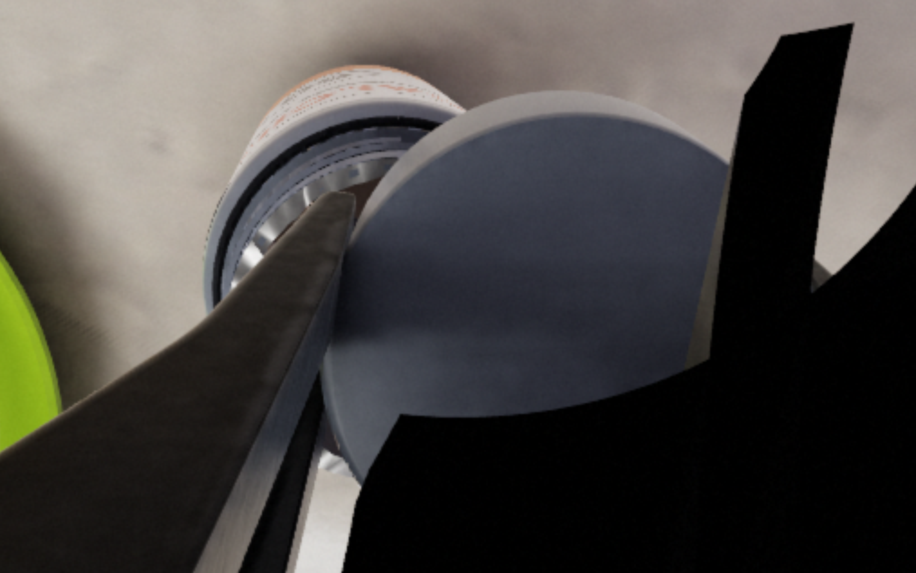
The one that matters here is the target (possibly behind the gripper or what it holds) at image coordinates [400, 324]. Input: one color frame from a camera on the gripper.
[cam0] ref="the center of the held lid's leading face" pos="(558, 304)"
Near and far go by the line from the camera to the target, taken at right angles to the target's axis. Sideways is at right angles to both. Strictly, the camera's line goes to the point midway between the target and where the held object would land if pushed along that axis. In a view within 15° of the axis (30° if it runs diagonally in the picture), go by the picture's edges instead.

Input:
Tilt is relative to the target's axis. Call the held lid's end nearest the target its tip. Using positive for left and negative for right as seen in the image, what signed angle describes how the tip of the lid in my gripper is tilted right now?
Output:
-8°
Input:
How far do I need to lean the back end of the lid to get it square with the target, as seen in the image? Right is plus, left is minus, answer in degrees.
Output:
8°
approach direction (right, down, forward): [-0.22, -0.15, 0.96]
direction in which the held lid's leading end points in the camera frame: [-0.09, -0.17, 0.98]
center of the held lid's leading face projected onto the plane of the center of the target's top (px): (539, 280)
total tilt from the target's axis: 8°
